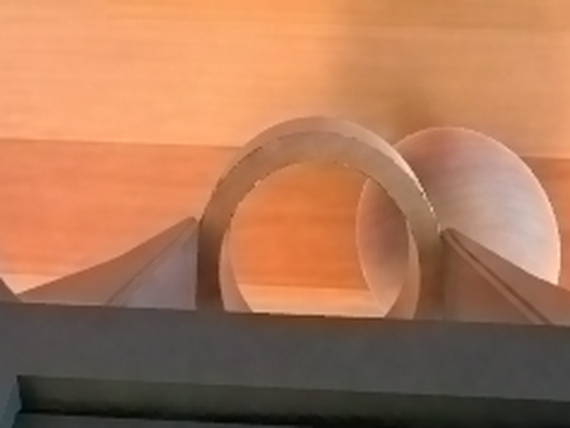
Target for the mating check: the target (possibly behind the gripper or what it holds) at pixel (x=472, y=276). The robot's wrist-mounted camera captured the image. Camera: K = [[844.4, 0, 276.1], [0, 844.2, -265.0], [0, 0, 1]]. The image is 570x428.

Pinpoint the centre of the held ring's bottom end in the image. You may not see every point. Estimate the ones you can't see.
(318, 241)
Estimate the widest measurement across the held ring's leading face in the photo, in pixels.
261 px
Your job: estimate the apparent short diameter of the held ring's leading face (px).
230 px
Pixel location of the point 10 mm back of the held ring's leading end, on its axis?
(319, 259)
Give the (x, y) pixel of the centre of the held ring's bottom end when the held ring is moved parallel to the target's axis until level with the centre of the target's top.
(319, 225)
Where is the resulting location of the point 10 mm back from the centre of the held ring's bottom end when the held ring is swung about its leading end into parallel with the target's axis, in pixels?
(318, 264)
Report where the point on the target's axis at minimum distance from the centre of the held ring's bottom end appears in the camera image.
(479, 295)
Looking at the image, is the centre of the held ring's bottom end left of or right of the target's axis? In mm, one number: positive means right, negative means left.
-25.8
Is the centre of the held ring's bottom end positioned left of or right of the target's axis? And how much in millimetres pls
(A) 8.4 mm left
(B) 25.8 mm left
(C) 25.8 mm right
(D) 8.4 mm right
B
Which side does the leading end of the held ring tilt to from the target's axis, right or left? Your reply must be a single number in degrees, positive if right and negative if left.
-1
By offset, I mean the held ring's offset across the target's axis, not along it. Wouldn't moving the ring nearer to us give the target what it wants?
No
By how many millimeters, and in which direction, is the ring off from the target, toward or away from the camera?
13.3 mm toward the camera
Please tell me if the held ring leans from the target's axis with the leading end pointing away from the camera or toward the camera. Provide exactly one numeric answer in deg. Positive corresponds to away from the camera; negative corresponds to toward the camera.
4
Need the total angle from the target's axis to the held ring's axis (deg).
4°
